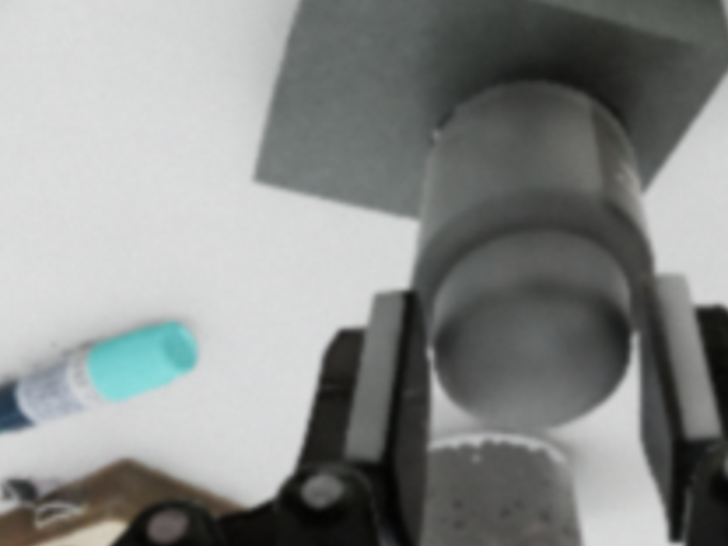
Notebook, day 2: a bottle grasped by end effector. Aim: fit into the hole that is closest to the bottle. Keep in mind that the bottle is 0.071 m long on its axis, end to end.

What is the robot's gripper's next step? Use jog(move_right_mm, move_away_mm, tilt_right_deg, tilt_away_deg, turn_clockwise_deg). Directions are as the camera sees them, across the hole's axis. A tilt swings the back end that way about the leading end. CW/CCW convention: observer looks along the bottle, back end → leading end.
jog(0.4, 3.3, 1, 24, 0)
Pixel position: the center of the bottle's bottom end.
[530, 168]
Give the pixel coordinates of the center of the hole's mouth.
[531, 152]
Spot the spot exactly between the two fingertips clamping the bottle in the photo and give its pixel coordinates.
[531, 325]
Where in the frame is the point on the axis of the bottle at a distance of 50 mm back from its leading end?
[532, 286]
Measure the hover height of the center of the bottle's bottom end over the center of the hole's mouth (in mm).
7.9 mm
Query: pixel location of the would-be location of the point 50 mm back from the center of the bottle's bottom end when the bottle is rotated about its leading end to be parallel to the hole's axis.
[540, 369]
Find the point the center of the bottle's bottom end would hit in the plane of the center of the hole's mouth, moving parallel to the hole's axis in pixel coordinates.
[529, 142]
